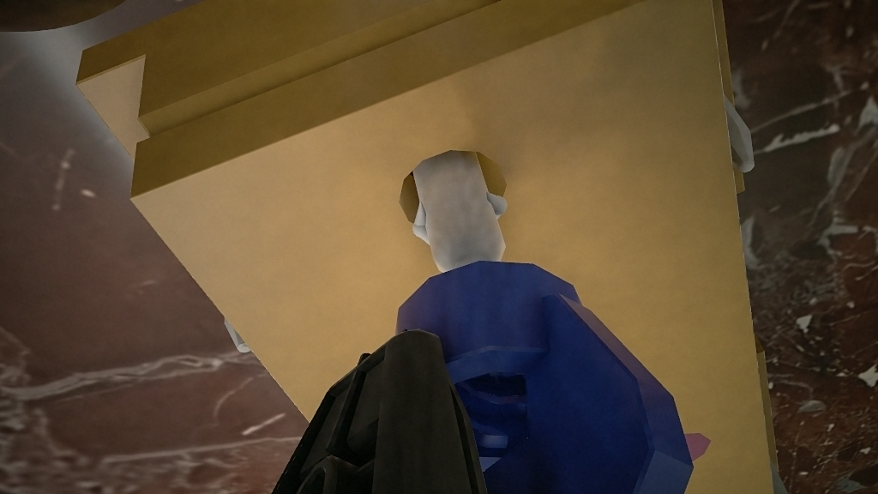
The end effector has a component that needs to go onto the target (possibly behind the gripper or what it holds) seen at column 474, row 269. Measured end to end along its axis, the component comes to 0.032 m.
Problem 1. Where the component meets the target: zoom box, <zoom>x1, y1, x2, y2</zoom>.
<zoom>300, 44, 750, 494</zoom>
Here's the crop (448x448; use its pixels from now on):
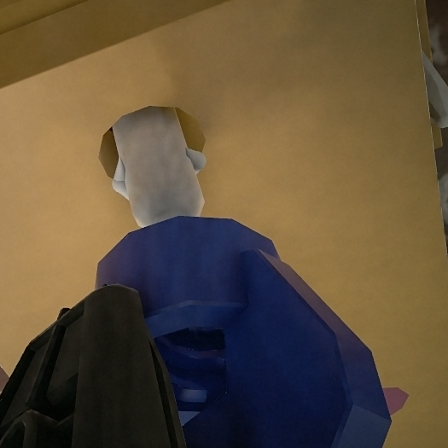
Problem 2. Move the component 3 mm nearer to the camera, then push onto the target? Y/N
No. That move goes the wrong way. Tilt the component's back end 6.6° to the right and 2.3° further from the camera, pivoting on its leading end. Move the component 3 mm further from the camera. Then push it straight on.
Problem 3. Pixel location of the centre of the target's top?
[173, 224]
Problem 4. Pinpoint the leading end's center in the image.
[189, 281]
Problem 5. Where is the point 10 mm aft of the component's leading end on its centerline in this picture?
[197, 353]
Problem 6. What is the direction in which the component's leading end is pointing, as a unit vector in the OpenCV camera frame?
[-0.04, -0.68, 0.73]
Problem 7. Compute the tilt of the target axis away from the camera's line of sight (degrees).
46.4
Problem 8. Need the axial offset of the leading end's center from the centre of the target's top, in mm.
12
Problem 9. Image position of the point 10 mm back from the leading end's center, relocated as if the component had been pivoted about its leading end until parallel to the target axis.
[208, 353]
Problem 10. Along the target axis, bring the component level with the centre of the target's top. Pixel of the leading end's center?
[168, 207]
